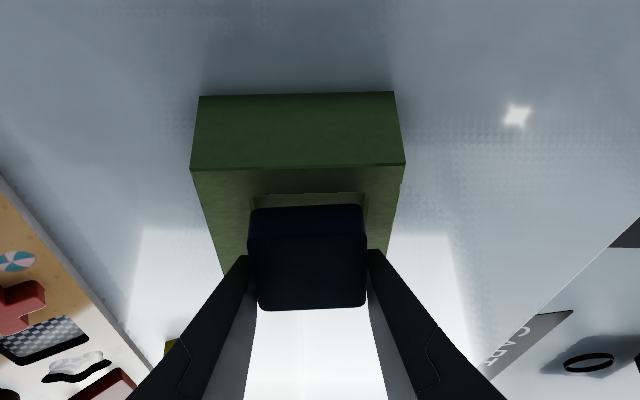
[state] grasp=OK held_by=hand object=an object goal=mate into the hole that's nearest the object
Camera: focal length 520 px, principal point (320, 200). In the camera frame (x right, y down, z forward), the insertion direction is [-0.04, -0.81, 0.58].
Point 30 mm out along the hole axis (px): (313, 321)

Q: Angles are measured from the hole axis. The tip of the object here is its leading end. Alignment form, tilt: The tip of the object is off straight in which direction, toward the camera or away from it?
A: The tip is off straight by 13° away from the camera.

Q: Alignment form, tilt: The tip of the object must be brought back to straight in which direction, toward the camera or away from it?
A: The tip must be brought back 13° toward the camera.
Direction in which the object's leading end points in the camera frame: [-0.02, -0.66, 0.75]
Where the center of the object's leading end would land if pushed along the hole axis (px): (308, 227)
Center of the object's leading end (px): (309, 244)
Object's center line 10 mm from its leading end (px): (309, 270)
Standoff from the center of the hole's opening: 6.1 mm
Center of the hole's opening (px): (310, 226)

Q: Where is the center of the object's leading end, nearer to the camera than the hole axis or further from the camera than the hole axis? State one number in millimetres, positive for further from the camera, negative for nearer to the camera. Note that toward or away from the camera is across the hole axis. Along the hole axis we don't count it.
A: 0.3

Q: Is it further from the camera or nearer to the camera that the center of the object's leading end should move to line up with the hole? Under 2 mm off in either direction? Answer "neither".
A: neither

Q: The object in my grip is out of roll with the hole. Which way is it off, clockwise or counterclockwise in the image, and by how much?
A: Counterclockwise, by 2°.

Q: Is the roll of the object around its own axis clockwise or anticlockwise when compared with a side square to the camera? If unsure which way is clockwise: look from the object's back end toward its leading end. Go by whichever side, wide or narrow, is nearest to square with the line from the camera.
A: Anticlockwise
